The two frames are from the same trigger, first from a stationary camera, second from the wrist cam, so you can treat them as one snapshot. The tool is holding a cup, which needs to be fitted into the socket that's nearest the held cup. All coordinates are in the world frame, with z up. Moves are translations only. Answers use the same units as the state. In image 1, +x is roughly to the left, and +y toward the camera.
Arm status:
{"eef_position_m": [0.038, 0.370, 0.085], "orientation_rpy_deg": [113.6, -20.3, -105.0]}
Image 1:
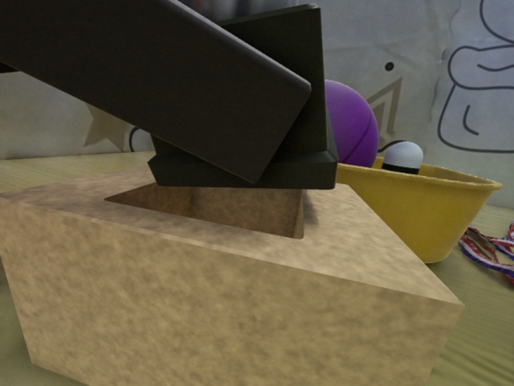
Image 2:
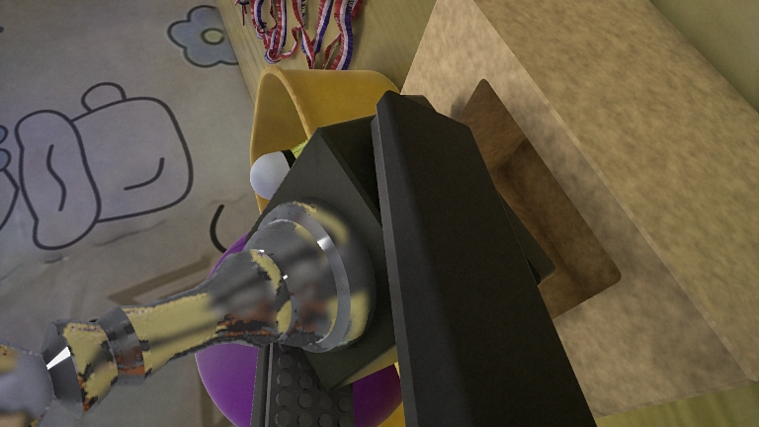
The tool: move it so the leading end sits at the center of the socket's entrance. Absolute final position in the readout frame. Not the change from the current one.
[0.047, 0.376, 0.071]
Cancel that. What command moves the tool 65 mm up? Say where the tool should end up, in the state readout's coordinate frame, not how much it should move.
[0.038, 0.370, 0.150]
